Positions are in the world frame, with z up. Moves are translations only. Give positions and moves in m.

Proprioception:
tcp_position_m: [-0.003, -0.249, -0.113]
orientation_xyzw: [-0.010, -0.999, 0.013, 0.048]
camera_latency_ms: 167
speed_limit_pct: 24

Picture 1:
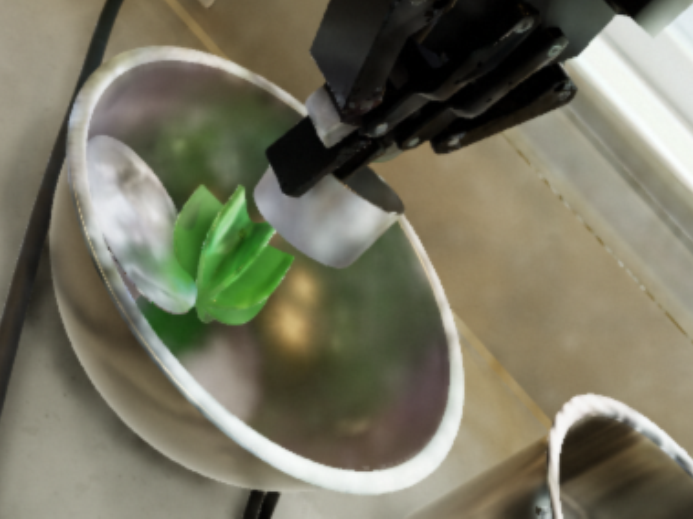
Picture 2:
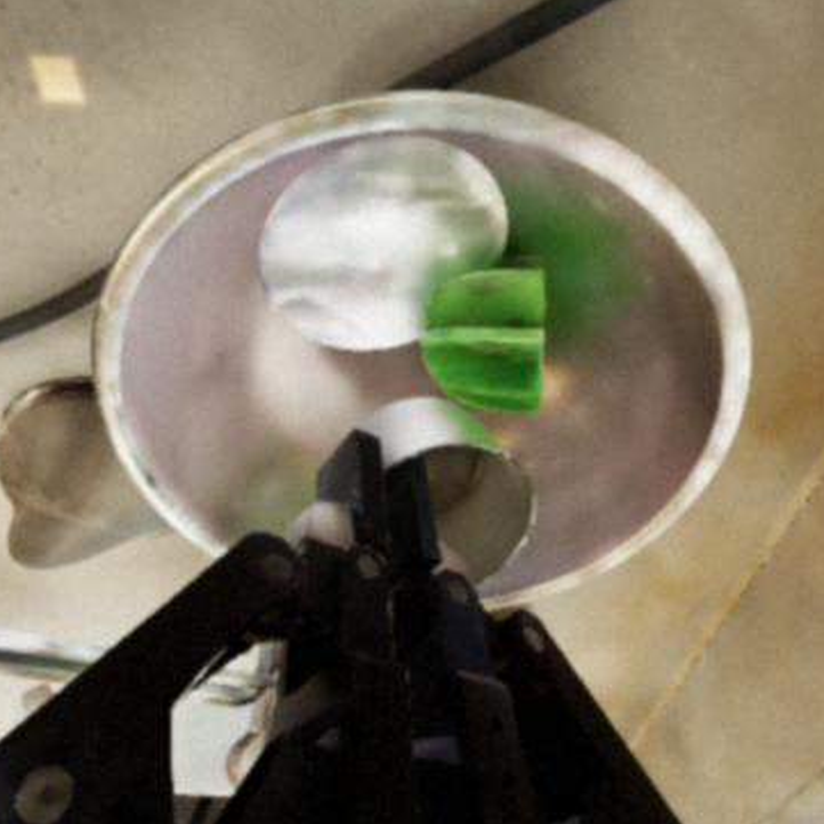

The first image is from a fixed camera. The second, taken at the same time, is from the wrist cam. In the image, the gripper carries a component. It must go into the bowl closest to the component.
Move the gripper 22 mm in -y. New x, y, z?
[-0.003, -0.271, -0.113]

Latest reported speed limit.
24%
